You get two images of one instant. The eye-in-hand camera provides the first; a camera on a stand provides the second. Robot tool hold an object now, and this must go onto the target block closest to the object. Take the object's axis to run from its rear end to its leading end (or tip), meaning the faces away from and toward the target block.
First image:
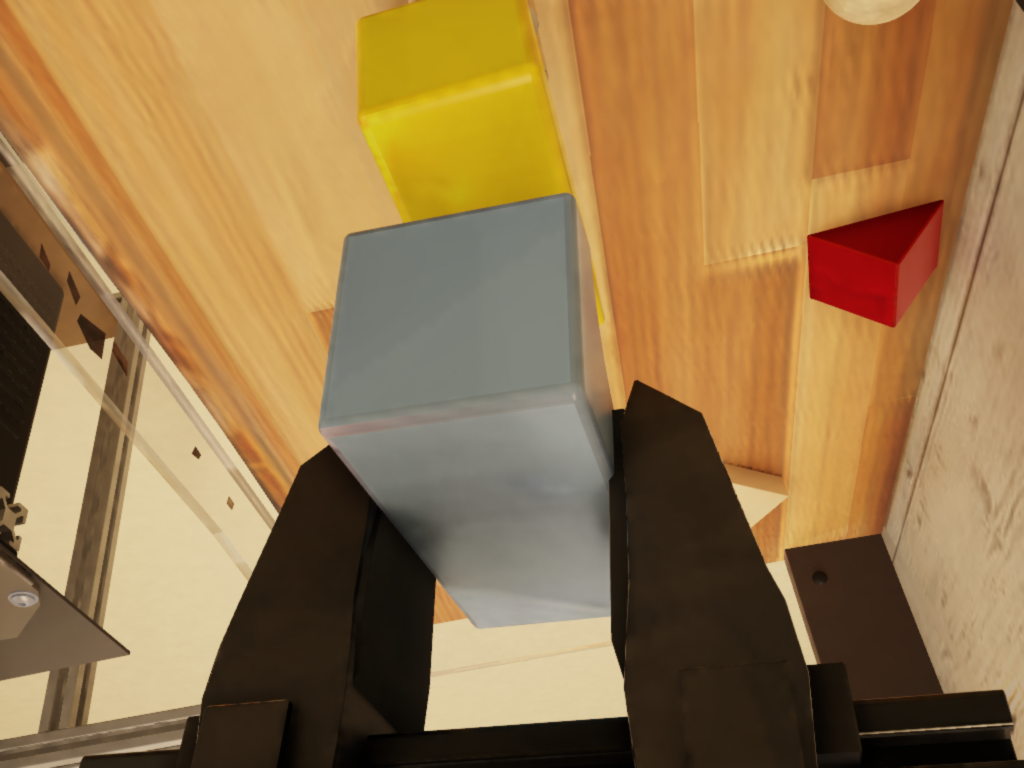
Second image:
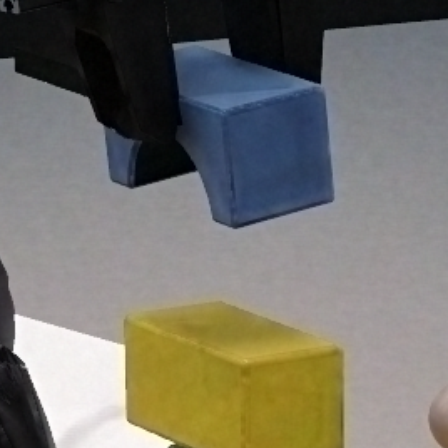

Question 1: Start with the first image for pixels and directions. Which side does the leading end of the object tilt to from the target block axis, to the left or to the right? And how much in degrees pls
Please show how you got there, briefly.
Leading end at (517, 352)
20 mm back along its center line: (517, 473)
If it were straight, that would be at (534, 467)
The difference has a component of 17.7 px to the left
At about 7.58 px/mm, that's 17.7 / 7.58 = 2.3 mm
Its rear end leans asin(2.3 / 20) = 7° that way, so its leading end points to the right
Final answer: Right, 7°

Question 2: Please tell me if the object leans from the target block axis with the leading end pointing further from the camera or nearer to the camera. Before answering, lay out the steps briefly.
If it were straight, the object would be seen about 50° from end-on
It's seen about 53° from end-on
Its rear end leans 53 - 50 = 3° further from the camera, so its leading end points nearer to the camera
Final answer: Nearer

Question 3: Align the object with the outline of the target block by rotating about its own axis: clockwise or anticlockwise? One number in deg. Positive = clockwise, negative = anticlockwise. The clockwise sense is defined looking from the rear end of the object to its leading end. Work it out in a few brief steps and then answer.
Across its leading end, its midline runs from (421, 367) to (617, 337)
Matched to the target block, that would run from (420, 366) to (617, 338)
So it's rolled about 1° anticlockwise
Final answer: +1

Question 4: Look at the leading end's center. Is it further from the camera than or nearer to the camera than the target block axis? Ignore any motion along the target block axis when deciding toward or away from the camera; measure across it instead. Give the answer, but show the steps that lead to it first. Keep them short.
The first image: leading end at (517, 352), target block at (497, 237)
The second image: leading end at (220, 192), target block at (231, 328)
Let g be the gap along the axis, d the offset away from the first image's camera, and s the offset to the right in the first image
s ≈ 0.6 mm
In the first image it looks 16.6 mm out along the axis: 0.68 g + 0.73 d = 16.6
In the second image it looks 33.5 mm out along the axis: 0.97 g - 0.21 d + 0.09 s = 33.5
Solving: g = 32.8 mm, d = -7.8 mm
Final answer: Nearer
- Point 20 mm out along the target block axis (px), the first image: (509, 323)
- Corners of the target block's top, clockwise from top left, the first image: (352, 119), (541, 66), (608, 329), (464, 364)
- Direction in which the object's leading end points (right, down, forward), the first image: [0.00, -0.82, 0.57]
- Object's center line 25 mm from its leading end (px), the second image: (210, 93)
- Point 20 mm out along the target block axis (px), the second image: (230, 249)
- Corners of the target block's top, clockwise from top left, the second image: (121, 312), (220, 298), (346, 345), (243, 360)
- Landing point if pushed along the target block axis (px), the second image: (222, 322)
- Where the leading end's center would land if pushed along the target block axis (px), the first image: (495, 203)

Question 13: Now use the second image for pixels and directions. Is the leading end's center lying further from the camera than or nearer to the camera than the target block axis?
Further

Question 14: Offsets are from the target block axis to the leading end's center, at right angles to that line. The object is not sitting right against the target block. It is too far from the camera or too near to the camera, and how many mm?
Too far from the camera, by 7.3 mm.
